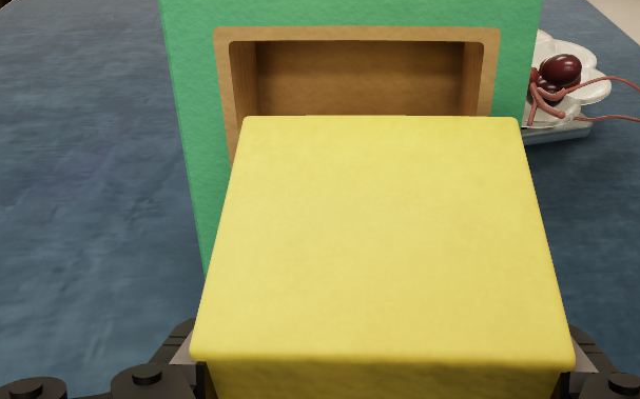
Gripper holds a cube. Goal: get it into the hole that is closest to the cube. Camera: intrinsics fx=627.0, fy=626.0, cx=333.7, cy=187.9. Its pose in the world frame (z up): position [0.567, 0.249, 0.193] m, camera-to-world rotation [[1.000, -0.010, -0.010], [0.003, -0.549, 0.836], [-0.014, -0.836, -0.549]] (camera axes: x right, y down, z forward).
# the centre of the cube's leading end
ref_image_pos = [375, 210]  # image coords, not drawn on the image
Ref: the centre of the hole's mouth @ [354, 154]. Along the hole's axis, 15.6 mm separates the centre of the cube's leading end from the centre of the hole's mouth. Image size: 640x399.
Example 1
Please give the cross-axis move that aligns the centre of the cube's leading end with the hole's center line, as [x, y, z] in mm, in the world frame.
[-6.9, 0.4, 10.0]
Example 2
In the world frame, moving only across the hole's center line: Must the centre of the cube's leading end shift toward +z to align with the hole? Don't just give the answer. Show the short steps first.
Move to the right ≈ -7.1 mm, along [1.00, -0.06, -0.02]
Move away from the viewer ≈ -9.8 mm, along [-0.02, 0.00, -1.00]
z: -7.1 × -0.02 + -9.8 × -1.0 = 9.9 mm
Answer: Yes
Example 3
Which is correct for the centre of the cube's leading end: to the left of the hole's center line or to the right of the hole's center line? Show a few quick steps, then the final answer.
Leading end at [375, 210], hole at [354, 154]
Gap along the axis ≈ 15.6 mm
Pushed straight in, it lands at [376, 181]
Its miss has a component of 22.7 px to the right
Scale that way ≈ 3.21 px/mm
Offset = 22.7 / 3.21 = 7.1 mm
Answer: Right
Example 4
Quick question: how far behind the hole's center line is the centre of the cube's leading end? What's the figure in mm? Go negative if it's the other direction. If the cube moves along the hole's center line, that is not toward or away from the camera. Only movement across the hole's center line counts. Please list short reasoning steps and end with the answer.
Leading end at [375, 210], hole at [354, 154]
Gap along the axis ≈ 15.6 mm
Pushed straight in, it lands at [376, 181]
Its miss has a component of 26.9 px away from the viewer
Scale that way ≈ 2.74 px/mm
Offset = 26.9 / 2.74 = 9.8 mm
Answer: 9.8
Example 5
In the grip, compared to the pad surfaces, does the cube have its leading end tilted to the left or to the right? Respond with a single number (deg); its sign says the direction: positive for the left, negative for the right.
0
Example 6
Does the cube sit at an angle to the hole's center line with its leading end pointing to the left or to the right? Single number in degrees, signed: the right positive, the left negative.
-1
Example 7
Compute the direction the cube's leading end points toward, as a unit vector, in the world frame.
[0.05, 0.98, 0.18]
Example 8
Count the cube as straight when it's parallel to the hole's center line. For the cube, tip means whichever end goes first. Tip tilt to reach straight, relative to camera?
10° away from the camera.
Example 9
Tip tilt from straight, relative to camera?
10° toward the camera.
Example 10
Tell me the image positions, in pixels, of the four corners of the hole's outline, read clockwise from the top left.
[227, 39], [486, 41], [460, 249], [250, 243]
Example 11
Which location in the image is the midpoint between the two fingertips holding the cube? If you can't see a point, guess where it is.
[377, 339]
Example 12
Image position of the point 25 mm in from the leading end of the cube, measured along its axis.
[376, 277]
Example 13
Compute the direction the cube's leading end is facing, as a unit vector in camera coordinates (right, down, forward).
[0.05, -0.69, 0.72]
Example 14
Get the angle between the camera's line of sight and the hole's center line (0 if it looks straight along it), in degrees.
30 deg
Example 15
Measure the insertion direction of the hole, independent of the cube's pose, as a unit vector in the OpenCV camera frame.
[0.06, -0.55, 0.83]
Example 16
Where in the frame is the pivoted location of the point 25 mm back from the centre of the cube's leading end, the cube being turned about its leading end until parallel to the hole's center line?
[375, 265]
